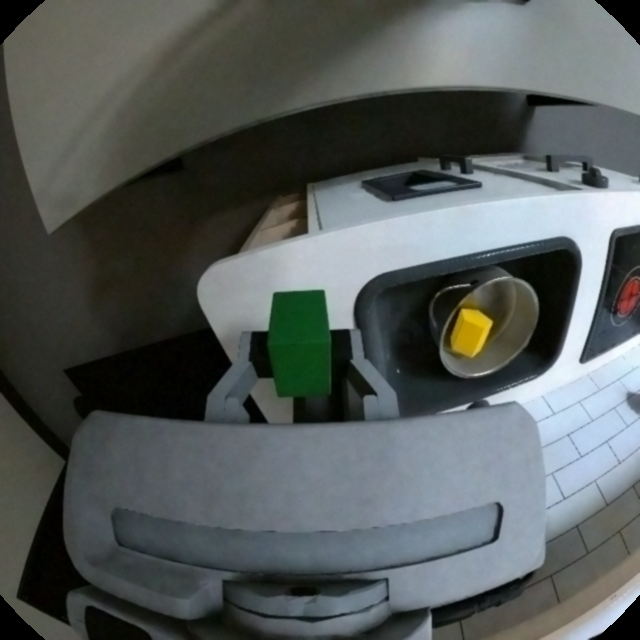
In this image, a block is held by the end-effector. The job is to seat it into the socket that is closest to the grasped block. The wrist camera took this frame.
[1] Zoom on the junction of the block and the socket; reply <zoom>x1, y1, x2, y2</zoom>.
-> <zoom>230, 250, 410, 430</zoom>
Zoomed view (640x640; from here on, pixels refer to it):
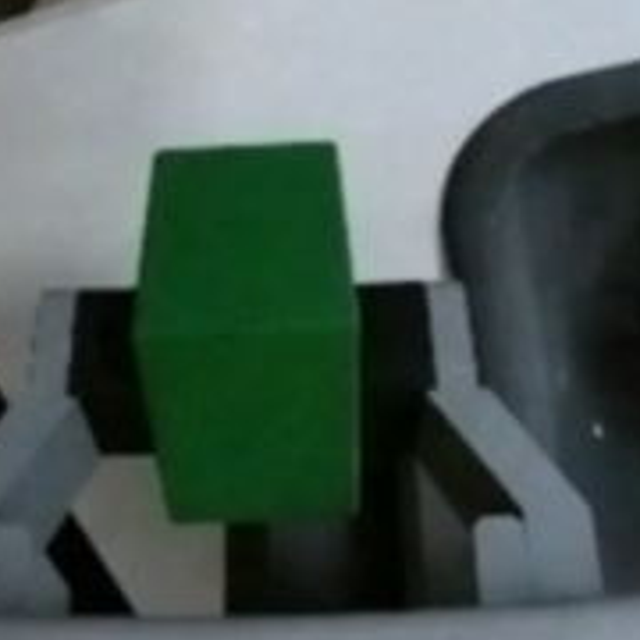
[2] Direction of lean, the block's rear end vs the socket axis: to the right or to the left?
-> left
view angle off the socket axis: 24 degrees
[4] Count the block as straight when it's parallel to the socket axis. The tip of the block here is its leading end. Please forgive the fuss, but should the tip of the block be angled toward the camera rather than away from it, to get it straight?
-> No
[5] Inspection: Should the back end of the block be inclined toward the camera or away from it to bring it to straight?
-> The back end should be inclined 13° toward the camera.
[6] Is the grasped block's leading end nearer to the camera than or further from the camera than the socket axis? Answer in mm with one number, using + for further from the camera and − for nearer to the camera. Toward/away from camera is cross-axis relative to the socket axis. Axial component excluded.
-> -4
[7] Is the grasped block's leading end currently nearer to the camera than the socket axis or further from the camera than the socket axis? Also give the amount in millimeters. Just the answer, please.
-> nearer, 4 mm
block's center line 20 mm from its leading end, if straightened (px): (265, 351)
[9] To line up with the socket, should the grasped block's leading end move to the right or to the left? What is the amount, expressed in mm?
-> right, 16 mm
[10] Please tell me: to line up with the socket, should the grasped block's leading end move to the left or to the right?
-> right
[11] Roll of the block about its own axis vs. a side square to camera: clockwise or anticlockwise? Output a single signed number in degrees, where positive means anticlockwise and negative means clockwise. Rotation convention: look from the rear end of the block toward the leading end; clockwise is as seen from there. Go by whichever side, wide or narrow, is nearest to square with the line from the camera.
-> -3
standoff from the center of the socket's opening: 38 mm
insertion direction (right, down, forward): [-0.08, 0.61, 0.79]
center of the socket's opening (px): (345, 512)
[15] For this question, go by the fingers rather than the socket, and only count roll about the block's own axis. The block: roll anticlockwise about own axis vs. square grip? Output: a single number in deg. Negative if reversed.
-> 1
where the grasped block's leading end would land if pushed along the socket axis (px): (256, 520)
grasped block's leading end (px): (261, 421)
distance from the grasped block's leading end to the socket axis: 16 mm
